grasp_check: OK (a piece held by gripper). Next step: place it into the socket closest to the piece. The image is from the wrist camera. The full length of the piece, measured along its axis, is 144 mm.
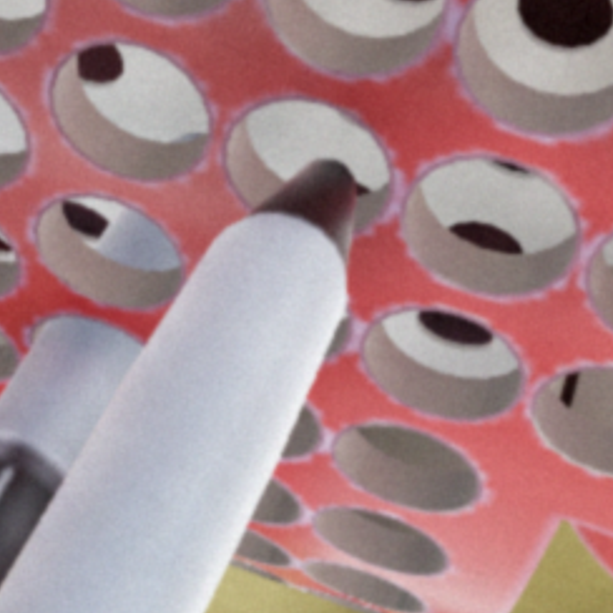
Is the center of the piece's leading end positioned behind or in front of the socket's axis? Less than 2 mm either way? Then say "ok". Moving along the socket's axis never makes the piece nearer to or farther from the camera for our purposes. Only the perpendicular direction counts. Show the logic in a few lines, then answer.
Leading end at [334, 172], socket at [306, 168]
Gap along the axis ≈ 2.2 mm
Pushed straight in, it lands at [342, 154]
Its miss has a component of 26.8 px toward the viewer
Scale that way ≈ 9.9 px/mm
Offset = 26.8 / 9.9 = 2.7 mm
=> In front

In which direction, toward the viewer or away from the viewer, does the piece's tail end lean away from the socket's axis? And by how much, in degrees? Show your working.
If it were straight, the piece would be seen about 41° from end-on
It's seen about 39° from end-on
Its tail end leans 41 - 39 = 2° toward the viewer, so its leading end points away from the viewer
=> Toward, 2°

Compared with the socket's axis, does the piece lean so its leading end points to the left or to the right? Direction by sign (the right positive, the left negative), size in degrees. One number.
+3

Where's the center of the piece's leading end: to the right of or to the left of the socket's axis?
Right
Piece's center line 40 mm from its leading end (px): [130, 550]
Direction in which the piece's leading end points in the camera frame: [0.38, -0.50, 0.78]
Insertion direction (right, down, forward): [0.35, -0.55, 0.76]
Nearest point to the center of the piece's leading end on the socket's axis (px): [298, 185]
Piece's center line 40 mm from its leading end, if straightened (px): [157, 584]
